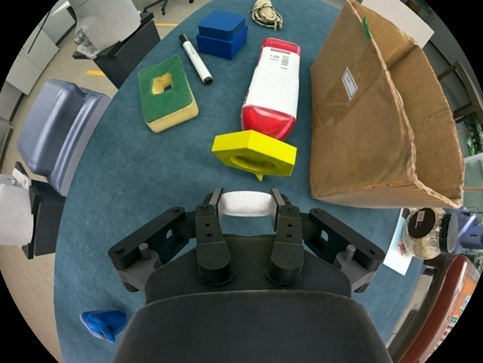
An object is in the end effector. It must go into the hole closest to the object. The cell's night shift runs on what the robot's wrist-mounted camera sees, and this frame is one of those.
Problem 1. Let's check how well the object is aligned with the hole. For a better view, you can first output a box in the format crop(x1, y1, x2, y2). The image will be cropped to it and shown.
crop(220, 140, 320, 240)
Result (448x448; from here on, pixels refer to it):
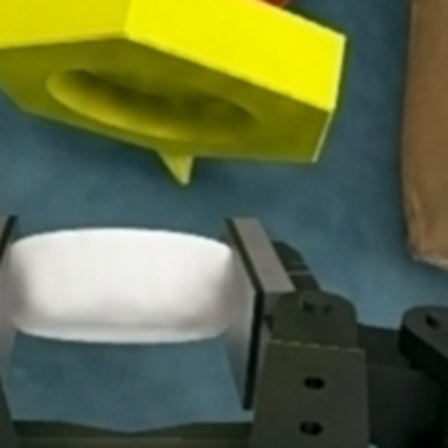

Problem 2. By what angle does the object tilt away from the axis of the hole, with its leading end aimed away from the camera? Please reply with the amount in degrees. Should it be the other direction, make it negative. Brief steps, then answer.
If it were straight, the object would be seen about 86° from end-on
It's seen about 79° from end-on
Its back end leans 86 - 79 = 7° closer to the camera, so its leading end points farther from the camera
So: 7

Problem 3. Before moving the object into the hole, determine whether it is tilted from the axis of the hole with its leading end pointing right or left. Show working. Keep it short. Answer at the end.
Leading end at [121, 253]
10 mm back along its center line: [120, 307]
If it were straight, that would be at [109, 306]
The difference has a component of 10.7 px right
At about 5.45 px/mm, that's 10.7 / 5.45 = 2.0 mm
Its back end leans asin(2.0 / 10) = 12° that way, so its leading end points left
So: left
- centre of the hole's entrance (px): [153, 109]
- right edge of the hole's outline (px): [259, 134]
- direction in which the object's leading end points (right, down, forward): [0.03, -0.96, 0.28]

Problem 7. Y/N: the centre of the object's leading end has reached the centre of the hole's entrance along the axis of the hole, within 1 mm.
no
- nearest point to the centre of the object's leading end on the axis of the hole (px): [121, 253]
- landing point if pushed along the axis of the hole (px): [153, 110]
